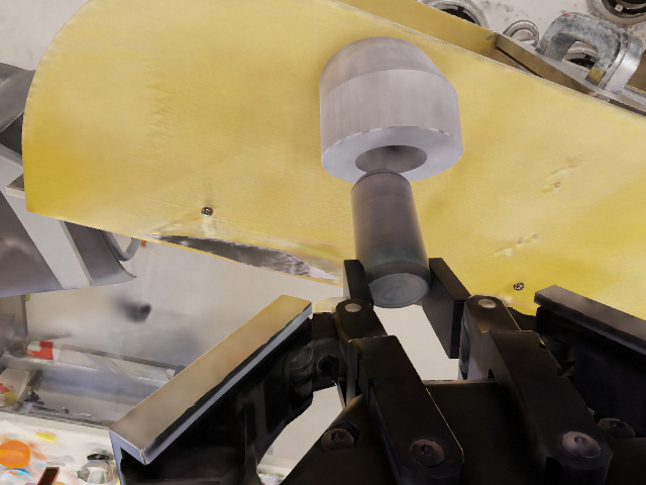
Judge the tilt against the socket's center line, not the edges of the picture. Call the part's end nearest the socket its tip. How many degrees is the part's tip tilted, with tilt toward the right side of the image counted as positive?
-5°
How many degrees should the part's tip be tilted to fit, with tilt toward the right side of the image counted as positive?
5°
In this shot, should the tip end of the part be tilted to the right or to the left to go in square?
It should be tilted to the right.
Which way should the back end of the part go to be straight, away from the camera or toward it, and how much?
Away from the camera, 27 degrees.
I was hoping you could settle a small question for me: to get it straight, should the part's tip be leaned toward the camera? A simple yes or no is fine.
Yes
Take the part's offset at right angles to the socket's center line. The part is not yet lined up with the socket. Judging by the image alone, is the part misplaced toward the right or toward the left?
Toward the left
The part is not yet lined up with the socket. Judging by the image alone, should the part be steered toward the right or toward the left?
Toward the right
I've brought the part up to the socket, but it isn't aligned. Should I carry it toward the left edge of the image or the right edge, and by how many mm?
The right edge, 5.5 mm
